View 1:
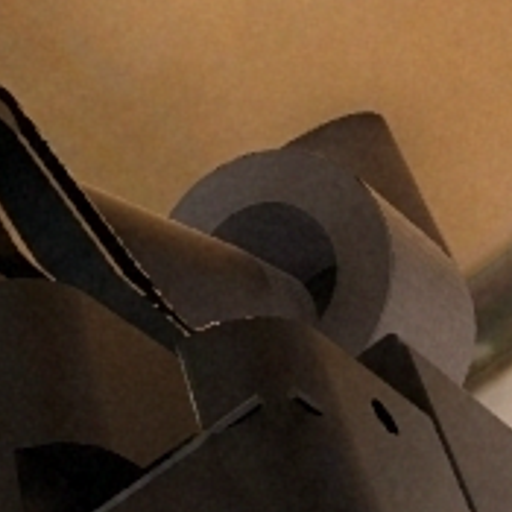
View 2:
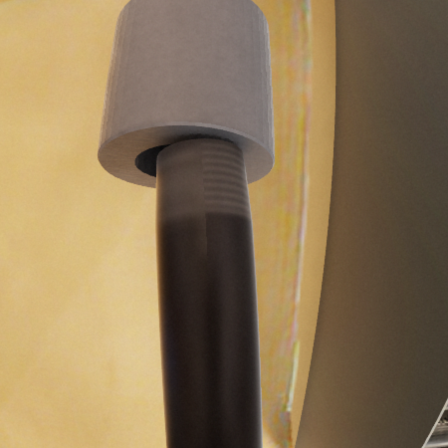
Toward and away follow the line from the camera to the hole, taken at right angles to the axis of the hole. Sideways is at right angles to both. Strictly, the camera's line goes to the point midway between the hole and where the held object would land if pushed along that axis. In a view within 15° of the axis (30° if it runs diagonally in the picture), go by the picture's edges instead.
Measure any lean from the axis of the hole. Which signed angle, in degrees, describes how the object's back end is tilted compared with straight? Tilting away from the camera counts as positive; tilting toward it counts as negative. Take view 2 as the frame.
-1.7°
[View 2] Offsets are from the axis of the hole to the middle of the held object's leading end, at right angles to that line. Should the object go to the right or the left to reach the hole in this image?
The left
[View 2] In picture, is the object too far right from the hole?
Yes
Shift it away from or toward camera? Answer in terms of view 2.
Away
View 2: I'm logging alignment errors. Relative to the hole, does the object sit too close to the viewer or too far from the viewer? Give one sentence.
It sits too close to the viewer.
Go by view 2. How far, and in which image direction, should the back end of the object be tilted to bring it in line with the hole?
4.4° to the left
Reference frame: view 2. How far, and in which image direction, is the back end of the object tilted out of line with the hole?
4.4° to the right
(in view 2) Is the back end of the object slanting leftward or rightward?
It slants rightward.
